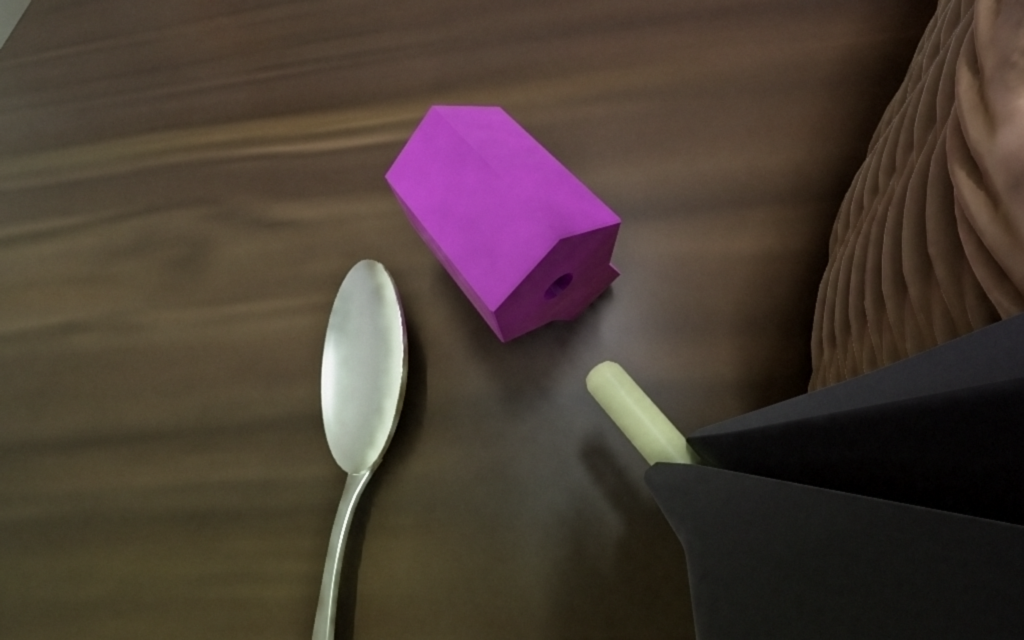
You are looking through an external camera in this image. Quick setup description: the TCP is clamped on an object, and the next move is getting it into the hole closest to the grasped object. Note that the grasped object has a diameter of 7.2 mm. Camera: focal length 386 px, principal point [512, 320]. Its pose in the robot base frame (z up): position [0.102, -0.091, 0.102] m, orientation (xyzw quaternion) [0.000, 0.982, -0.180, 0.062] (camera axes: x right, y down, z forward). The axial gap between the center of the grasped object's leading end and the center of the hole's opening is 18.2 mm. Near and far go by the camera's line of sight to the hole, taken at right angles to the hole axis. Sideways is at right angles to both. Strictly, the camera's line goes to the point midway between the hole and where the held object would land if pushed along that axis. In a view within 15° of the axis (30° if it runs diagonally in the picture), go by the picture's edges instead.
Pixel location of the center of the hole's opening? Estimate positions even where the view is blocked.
[558, 286]
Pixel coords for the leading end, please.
[595, 368]
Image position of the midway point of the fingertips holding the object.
[692, 483]
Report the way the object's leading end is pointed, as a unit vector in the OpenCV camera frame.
[-0.56, -0.70, 0.45]
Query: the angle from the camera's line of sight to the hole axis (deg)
69.9
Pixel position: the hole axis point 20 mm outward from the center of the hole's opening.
[624, 359]
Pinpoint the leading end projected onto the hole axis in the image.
[618, 352]
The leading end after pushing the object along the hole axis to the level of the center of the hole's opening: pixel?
[536, 299]
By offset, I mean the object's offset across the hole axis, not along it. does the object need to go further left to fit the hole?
no
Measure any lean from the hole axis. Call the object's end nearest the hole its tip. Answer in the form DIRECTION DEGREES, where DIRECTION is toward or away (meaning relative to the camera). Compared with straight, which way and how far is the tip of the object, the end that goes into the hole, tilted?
away 5.7
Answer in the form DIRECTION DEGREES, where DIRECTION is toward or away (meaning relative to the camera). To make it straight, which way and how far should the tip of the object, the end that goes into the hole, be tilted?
toward 5.7
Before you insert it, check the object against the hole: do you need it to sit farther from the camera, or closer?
Farther
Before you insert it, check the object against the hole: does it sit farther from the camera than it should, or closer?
Closer
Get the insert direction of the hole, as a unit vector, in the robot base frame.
[0.61, -0.79, 0.00]
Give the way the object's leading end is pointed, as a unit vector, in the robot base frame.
[0.59, -0.80, -0.10]
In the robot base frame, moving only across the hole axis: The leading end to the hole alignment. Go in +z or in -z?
-z
